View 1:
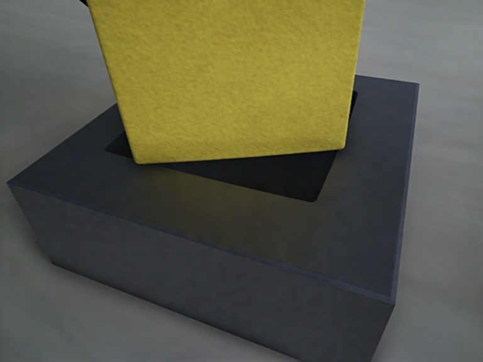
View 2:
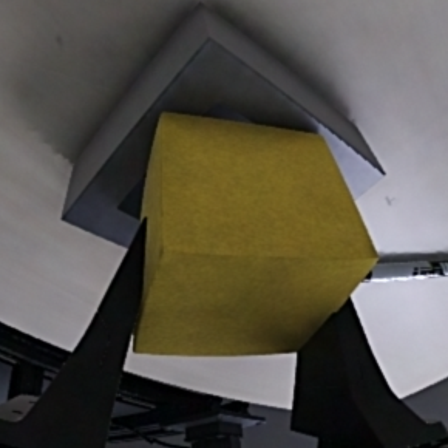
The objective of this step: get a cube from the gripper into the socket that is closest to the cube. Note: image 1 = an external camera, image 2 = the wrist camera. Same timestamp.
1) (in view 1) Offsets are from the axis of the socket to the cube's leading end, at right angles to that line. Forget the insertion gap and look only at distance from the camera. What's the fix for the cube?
Move it toward the camera.
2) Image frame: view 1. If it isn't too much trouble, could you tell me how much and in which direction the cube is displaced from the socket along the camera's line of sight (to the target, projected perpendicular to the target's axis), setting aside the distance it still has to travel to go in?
6.2 mm away from the camera
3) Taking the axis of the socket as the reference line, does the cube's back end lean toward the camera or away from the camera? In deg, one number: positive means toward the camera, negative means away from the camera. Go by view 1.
0
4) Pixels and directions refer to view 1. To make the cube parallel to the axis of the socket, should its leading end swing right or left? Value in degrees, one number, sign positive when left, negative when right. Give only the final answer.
+1
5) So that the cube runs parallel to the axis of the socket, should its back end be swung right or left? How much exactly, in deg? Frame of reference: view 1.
1° right
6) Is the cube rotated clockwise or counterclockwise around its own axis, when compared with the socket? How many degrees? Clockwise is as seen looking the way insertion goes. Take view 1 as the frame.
26° counterclockwise
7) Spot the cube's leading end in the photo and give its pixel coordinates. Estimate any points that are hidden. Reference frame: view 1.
x=234, y=107
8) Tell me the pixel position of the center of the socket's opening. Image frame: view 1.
x=243, y=118
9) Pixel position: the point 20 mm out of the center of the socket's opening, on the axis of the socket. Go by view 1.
x=241, y=60
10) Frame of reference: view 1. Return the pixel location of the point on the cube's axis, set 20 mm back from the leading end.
x=231, y=50
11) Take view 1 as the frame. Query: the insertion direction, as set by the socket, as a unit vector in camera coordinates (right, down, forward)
[0.03, 0.77, 0.64]
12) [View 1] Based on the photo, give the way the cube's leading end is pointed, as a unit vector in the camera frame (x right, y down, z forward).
[0.04, 0.77, 0.64]
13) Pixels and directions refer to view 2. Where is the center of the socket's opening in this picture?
x=226, y=195
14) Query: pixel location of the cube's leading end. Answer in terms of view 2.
x=225, y=184
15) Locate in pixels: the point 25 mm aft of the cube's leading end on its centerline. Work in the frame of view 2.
x=232, y=233
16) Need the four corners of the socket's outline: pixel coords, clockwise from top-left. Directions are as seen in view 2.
x=215, y=97, x=336, y=179, x=233, y=260, x=113, y=208
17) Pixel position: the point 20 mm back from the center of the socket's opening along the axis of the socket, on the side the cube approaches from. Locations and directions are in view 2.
x=233, y=233
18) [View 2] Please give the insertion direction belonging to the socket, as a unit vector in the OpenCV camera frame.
[-0.08, -0.60, 0.79]
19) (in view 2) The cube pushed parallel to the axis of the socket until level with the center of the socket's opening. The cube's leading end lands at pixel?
x=224, y=183
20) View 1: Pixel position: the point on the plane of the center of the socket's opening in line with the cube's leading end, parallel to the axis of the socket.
x=235, y=109
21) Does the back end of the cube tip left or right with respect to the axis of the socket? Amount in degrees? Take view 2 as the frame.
1° left
